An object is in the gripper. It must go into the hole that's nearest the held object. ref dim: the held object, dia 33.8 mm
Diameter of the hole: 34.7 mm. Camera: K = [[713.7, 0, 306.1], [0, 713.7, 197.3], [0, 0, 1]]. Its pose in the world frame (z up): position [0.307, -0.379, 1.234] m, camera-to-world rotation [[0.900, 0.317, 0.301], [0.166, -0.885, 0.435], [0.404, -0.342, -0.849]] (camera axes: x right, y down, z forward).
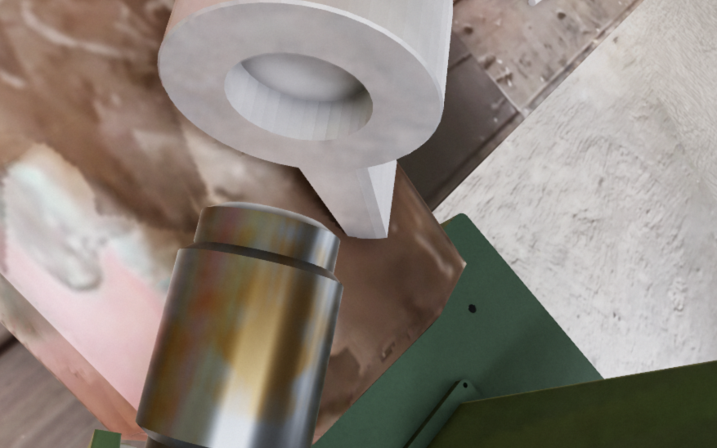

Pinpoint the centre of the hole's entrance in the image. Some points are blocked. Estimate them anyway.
(298, 100)
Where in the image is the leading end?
(272, 217)
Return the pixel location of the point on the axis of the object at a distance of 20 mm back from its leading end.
(251, 313)
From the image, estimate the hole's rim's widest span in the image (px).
150
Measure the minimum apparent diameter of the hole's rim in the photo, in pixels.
84
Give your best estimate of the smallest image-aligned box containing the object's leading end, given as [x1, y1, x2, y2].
[208, 197, 337, 234]
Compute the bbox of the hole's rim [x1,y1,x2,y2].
[224, 52, 372, 140]
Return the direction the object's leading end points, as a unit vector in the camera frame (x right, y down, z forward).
[0.21, -0.95, 0.21]
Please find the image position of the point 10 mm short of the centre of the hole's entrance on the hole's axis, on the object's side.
(290, 137)
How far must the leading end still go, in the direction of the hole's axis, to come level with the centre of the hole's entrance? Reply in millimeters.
32.3 mm
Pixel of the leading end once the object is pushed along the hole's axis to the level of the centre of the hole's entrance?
(299, 88)
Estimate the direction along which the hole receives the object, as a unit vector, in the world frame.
[0.00, 1.00, 0.00]
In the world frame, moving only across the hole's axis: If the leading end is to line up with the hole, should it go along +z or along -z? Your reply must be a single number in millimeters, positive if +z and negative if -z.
-4.5
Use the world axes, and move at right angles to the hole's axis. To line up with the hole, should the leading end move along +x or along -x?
+x
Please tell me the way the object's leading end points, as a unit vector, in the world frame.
[-0.05, 0.97, 0.23]
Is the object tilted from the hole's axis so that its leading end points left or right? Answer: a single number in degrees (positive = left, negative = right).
-1
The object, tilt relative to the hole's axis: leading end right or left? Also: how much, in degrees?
1° right
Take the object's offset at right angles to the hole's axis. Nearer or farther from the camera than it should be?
nearer
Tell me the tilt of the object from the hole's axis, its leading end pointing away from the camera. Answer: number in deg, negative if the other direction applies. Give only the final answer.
-13
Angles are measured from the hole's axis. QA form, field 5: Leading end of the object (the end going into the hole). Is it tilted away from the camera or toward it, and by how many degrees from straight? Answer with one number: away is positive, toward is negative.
-13°
